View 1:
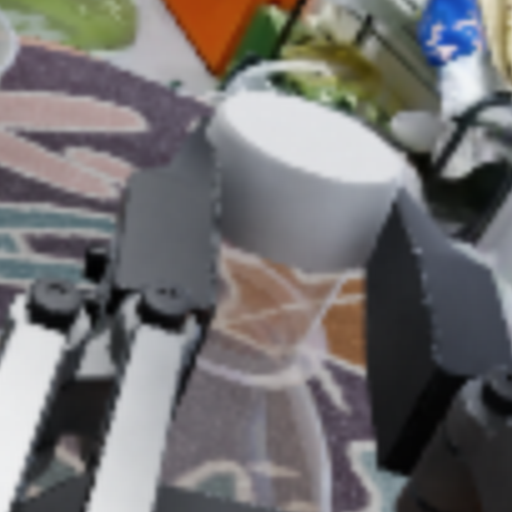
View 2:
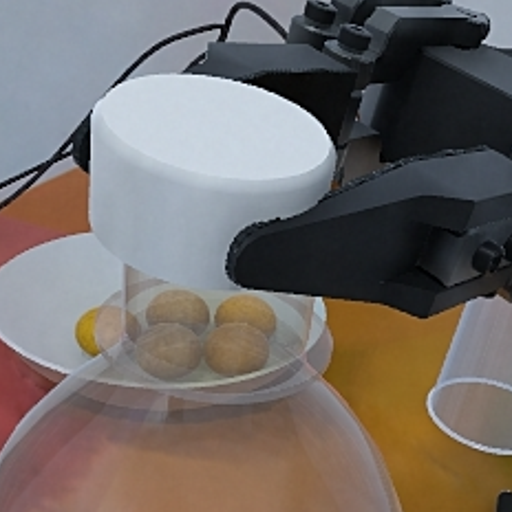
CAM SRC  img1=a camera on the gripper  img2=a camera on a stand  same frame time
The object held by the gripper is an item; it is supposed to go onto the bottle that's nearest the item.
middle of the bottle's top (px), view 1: (234, 301)
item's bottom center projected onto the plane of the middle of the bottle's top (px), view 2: (198, 325)
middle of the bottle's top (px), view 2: (216, 322)
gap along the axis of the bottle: 16.5 mm
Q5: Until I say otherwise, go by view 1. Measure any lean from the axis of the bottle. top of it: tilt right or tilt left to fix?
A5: right
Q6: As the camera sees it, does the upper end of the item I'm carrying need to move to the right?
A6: Yes
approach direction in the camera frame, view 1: [-0.43, 0.80, 0.41]
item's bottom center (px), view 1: (280, 217)
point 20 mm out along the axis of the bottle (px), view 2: (228, 200)
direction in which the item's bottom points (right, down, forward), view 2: [-0.21, 0.71, 0.67]
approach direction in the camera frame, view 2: [-0.16, 0.80, 0.58]
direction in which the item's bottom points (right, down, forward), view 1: [-0.32, 0.86, 0.38]
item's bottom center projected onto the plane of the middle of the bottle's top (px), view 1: (239, 293)
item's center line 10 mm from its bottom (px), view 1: (301, 164)
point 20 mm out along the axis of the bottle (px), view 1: (285, 207)
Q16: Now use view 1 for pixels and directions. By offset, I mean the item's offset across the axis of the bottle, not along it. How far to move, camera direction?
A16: 3.2 mm toward the camera.
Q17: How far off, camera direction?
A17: 3.2 mm too far from the camera.
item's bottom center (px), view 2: (206, 225)
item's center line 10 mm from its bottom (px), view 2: (214, 161)
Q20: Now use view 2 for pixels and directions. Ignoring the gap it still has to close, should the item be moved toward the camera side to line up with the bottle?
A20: No
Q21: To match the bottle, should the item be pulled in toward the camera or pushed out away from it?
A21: Pushed out
